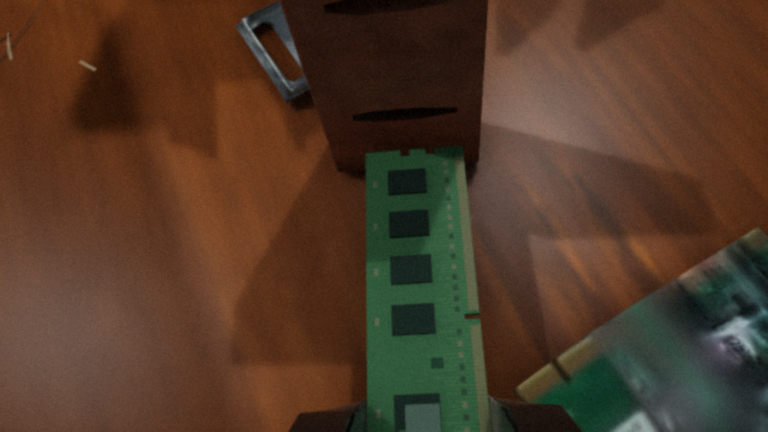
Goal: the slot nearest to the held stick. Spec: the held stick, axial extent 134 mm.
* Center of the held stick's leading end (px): (414, 150)
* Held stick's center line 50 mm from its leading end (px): (419, 302)
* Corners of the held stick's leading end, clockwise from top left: (365, 152), (462, 145), (462, 147), (366, 154)
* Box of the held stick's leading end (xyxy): [365, 145, 462, 154]
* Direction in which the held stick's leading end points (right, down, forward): [-0.01, -0.87, 0.49]
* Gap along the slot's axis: 12 mm
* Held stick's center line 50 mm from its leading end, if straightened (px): (421, 305)
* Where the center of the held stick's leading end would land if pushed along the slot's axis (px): (412, 117)
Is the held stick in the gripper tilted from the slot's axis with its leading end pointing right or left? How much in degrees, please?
0°
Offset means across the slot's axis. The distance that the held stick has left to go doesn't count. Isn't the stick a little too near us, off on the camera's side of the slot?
No
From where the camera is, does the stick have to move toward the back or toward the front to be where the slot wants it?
front
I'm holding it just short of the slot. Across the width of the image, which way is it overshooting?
To the right.
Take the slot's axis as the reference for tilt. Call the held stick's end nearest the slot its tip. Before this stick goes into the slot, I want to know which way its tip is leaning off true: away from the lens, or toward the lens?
Away from the lens
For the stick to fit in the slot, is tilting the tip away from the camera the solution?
No
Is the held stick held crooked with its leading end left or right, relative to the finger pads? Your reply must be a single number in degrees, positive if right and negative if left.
+1
